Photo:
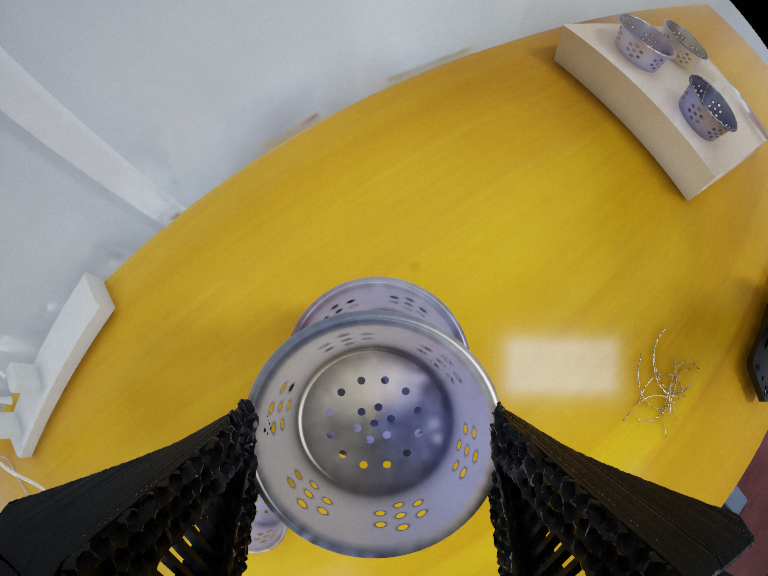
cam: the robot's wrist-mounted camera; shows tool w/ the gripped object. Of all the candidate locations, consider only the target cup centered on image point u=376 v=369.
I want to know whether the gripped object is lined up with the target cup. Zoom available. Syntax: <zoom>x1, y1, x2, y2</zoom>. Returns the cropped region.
<zoom>170, 160, 560, 550</zoom>
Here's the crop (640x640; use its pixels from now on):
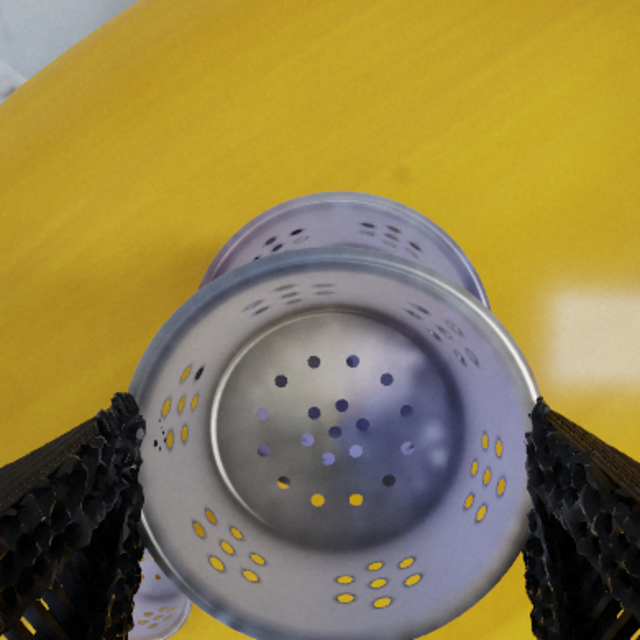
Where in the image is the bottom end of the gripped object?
[335, 432]
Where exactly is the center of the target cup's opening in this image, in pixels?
[339, 343]
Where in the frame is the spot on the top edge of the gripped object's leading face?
[335, 304]
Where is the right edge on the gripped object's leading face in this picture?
[463, 428]
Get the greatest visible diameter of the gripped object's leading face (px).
256
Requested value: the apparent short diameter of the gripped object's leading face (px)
244
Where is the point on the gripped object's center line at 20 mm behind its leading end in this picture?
[334, 449]
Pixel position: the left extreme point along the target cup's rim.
[199, 340]
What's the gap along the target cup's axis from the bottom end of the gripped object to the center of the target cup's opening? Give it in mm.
Unclear from nearly end-on: about 1 to 14 mm. A side view would help.
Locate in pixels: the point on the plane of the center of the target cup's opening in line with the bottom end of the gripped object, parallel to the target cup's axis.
[336, 429]
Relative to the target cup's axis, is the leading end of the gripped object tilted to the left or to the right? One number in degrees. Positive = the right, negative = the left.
-3.8
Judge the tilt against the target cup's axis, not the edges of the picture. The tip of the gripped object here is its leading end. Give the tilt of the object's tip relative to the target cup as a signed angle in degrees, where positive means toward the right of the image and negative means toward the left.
-3.8°
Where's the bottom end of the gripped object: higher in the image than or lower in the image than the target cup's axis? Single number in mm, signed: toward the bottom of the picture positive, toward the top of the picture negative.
20
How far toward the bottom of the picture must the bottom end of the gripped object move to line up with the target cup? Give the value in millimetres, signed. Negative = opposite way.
-20
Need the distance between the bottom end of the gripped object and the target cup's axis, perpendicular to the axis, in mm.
20
